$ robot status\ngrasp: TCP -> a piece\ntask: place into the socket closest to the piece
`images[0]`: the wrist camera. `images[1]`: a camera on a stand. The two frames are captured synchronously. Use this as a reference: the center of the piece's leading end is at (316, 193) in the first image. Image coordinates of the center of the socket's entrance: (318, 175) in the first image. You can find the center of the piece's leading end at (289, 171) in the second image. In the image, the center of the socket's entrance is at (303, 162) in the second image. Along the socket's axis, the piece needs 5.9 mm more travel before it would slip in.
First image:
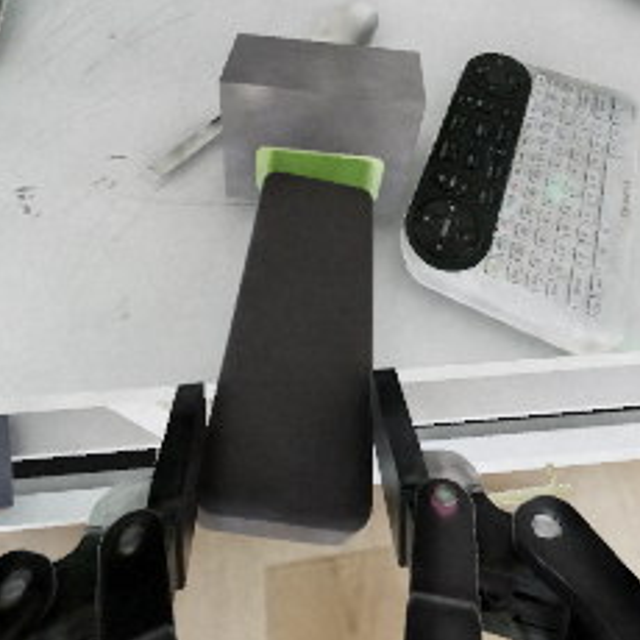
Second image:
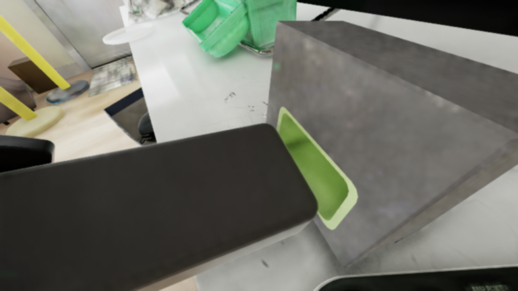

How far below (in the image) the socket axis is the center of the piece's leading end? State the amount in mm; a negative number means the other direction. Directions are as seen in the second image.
2
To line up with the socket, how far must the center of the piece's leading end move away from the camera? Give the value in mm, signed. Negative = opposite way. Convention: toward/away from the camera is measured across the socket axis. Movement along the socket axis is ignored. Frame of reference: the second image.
-4
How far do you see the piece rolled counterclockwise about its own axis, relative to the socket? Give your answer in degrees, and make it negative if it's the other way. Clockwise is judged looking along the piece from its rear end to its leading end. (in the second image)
-8
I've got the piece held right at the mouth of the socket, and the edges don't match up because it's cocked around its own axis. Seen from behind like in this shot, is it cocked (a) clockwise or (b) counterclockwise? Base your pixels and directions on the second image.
a
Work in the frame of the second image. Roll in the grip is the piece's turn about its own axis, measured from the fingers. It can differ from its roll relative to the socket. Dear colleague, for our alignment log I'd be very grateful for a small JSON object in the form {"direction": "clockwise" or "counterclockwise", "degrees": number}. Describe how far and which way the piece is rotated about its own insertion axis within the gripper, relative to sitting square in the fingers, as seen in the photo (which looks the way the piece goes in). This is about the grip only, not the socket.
{"direction": "clockwise", "degrees": 11}
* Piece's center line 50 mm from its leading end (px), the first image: (303, 307)
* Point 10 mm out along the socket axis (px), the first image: (316, 194)
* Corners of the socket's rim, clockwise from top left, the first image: (264, 149), (376, 160), (369, 200), (264, 189)
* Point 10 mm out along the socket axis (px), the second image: (282, 167)
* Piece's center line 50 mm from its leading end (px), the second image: (166, 207)
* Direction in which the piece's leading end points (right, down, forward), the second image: [0.93, -0.21, 0.30]
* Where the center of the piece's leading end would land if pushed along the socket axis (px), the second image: (300, 168)
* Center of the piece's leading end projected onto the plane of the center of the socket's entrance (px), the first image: (317, 182)
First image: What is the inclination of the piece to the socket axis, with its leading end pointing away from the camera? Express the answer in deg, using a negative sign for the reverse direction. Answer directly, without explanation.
0
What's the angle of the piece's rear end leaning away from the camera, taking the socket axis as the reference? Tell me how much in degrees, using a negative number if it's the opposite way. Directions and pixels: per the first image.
0
